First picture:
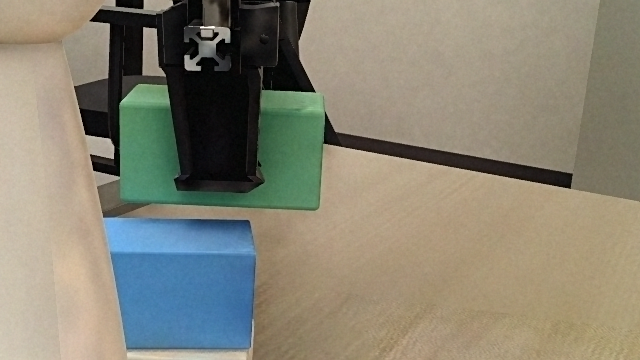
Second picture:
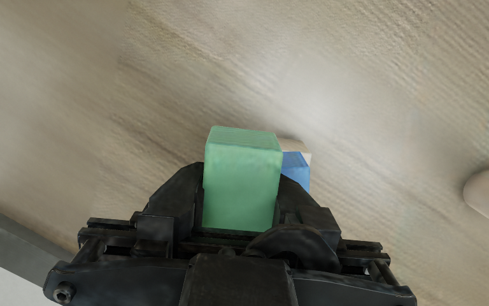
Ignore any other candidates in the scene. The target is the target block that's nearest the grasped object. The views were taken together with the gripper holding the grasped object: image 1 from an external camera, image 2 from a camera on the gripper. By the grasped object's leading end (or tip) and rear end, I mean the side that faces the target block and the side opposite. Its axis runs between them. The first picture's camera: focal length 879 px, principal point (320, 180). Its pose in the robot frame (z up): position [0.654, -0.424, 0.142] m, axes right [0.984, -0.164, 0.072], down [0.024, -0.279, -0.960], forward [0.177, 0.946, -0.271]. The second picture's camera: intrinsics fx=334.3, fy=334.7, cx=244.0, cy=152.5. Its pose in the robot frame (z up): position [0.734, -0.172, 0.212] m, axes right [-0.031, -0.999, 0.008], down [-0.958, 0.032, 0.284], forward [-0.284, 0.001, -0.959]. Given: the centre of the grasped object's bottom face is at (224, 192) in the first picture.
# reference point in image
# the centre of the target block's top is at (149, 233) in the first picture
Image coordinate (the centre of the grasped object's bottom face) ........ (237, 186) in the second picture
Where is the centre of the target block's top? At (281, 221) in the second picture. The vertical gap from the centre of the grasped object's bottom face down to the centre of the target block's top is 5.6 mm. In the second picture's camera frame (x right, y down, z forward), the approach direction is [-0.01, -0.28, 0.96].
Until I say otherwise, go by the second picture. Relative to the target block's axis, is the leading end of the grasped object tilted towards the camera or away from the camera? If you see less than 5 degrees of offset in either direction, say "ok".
ok

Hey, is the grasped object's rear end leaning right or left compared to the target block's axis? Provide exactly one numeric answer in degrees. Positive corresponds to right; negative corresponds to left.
0.3

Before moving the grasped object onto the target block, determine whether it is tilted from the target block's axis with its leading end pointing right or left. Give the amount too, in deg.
0.3 degrees left

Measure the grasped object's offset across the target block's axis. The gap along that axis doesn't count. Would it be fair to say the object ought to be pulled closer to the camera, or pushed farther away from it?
pushed

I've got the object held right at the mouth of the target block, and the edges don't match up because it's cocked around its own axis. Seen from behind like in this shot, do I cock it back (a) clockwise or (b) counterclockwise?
b

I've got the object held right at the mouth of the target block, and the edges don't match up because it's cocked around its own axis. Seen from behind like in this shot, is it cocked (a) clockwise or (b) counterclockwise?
a
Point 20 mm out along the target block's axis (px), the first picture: (150, 163)
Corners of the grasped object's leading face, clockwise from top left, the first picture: (136, 175), (318, 183), (321, 212), (119, 203)
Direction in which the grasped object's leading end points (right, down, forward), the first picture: [-0.06, 0.96, 0.28]
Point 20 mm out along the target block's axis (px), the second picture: (286, 242)
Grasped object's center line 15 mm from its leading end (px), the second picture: (237, 200)
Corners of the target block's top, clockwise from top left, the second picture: (252, 167), (310, 166), (307, 269), (255, 271)
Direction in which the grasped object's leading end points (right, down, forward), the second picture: [-0.02, -0.30, 0.95]
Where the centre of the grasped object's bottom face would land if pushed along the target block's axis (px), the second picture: (237, 182)
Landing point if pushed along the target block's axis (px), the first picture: (223, 210)

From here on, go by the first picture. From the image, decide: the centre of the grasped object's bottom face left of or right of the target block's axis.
Right

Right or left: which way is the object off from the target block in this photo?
It's off to the right.

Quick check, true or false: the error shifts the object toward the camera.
False

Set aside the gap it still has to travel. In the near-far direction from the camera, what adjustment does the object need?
Move it nearer the camera.
